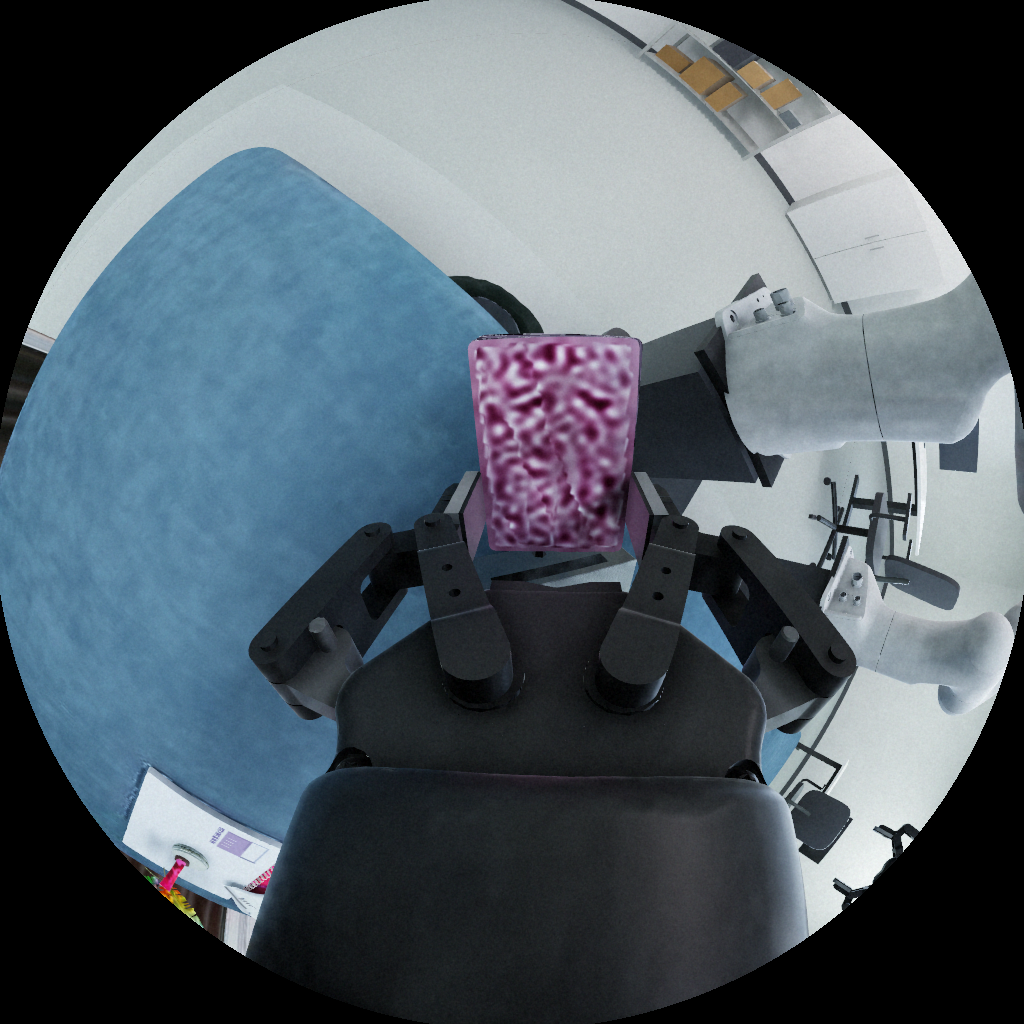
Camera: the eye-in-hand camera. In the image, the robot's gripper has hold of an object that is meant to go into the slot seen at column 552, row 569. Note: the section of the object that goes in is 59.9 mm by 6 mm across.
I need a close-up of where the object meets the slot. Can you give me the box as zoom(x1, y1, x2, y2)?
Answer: zoom(320, 200, 740, 620)
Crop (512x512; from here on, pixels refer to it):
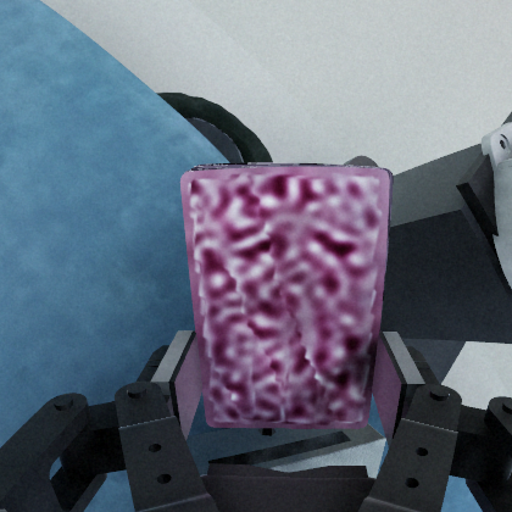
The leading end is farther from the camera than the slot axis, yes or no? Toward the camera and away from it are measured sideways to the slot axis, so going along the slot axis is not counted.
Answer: No
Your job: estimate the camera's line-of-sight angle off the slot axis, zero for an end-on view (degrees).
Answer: 54.8
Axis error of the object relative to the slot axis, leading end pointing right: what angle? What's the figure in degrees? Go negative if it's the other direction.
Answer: 3.3
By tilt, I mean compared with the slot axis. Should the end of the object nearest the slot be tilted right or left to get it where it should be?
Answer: left
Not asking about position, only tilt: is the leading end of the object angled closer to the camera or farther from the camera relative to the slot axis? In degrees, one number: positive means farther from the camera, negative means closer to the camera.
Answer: 6.2
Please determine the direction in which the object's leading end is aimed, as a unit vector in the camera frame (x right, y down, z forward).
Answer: [0.05, 0.85, 0.53]
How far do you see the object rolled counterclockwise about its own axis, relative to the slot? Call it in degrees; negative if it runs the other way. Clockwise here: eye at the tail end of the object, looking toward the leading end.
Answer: -27.7
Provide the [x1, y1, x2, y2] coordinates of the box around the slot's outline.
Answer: [206, 430, 351, 473]
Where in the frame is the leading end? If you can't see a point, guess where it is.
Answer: [286, 424]
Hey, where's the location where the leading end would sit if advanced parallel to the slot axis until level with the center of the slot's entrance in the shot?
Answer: [282, 458]
